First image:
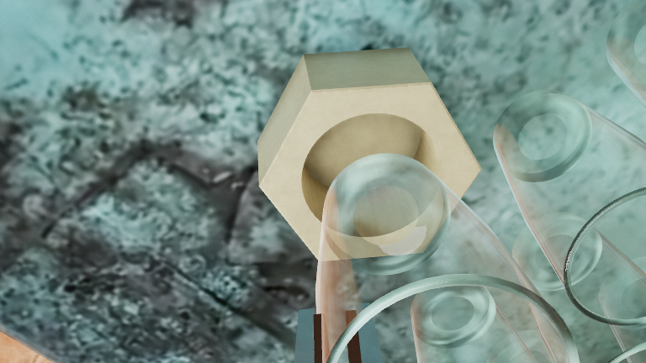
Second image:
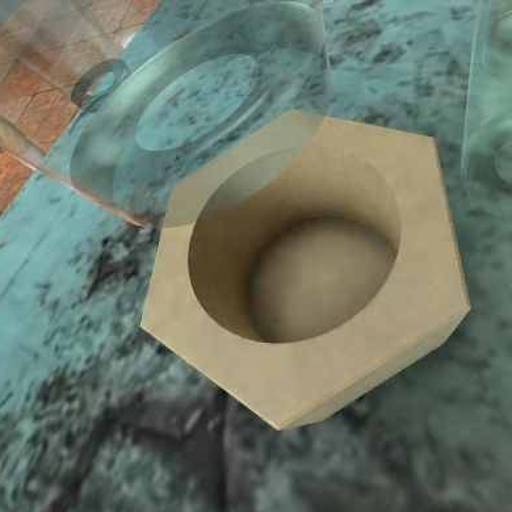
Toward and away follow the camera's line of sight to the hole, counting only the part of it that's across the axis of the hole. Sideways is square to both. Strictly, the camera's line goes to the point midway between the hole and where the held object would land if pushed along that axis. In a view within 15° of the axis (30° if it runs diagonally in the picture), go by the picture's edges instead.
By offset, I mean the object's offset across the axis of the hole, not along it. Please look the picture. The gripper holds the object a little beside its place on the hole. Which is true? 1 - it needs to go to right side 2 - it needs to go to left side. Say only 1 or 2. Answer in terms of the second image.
1
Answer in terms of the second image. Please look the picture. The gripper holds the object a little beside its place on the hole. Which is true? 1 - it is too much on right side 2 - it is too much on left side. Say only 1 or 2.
2
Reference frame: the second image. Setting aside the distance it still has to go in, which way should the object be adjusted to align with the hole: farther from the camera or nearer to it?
Nearer
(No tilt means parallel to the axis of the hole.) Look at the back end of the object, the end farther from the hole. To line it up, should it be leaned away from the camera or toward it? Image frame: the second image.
Toward it
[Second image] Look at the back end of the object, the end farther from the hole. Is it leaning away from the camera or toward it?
Away
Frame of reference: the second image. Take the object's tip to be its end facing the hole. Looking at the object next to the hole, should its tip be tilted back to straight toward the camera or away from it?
Its tip should be tilted back away from the camera.
